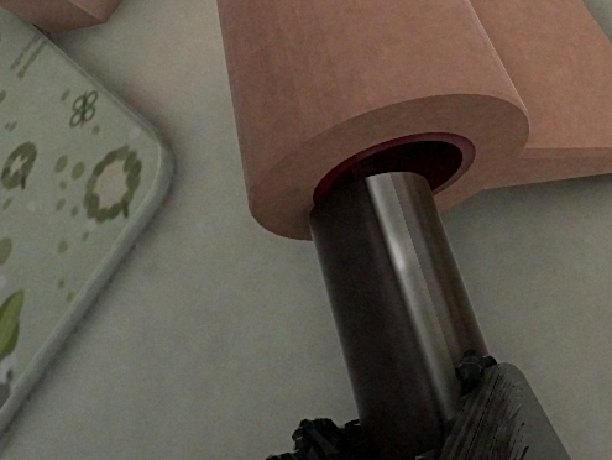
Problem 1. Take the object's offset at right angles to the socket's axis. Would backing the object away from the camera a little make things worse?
Yes
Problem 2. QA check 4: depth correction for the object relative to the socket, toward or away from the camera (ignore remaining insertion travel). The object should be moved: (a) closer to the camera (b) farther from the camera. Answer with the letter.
a
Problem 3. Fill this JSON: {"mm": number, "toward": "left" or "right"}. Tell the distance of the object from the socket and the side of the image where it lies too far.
{"mm": 4.5, "toward": "left"}
